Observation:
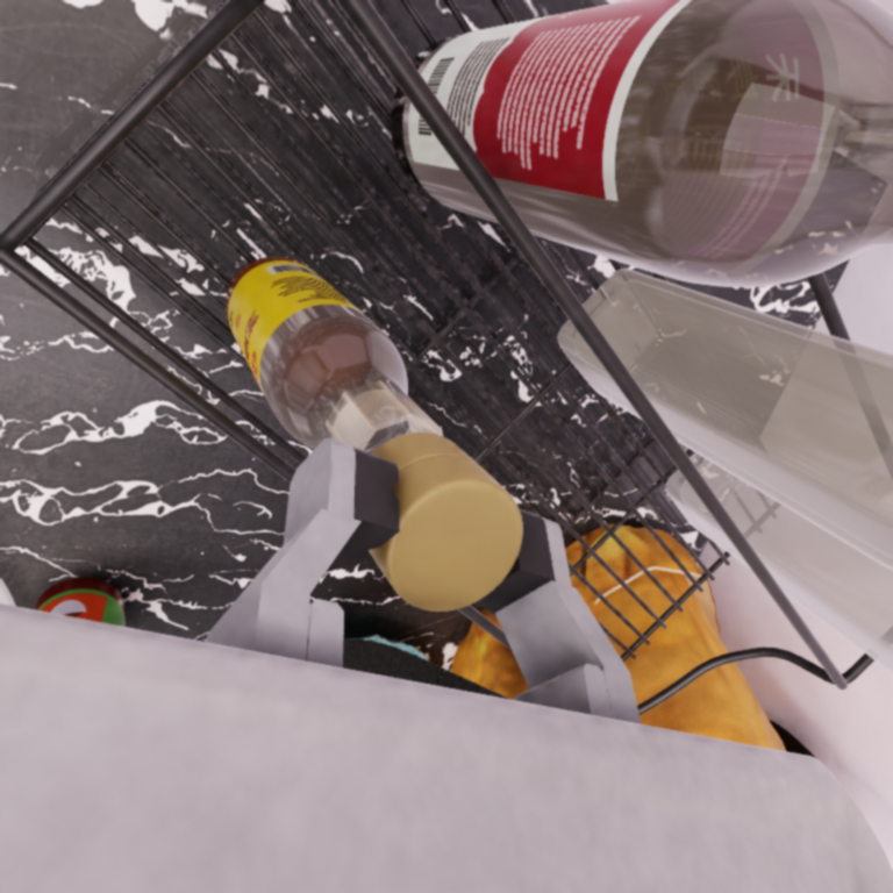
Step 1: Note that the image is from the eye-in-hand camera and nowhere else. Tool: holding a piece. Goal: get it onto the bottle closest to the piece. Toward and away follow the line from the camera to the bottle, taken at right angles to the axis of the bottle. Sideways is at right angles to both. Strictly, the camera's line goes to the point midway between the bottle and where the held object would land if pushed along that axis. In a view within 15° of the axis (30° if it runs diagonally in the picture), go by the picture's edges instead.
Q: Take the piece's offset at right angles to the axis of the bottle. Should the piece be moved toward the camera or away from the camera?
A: toward the camera

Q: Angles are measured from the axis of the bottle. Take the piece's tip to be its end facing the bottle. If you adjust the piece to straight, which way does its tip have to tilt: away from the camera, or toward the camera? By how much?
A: Toward the camera, 3 degrees

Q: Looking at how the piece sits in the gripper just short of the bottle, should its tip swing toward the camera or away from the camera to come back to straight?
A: Its tip should swing 3° toward the camera.

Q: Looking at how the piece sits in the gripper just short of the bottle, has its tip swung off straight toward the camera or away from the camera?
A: Its tip has swung 3° away from the camera.
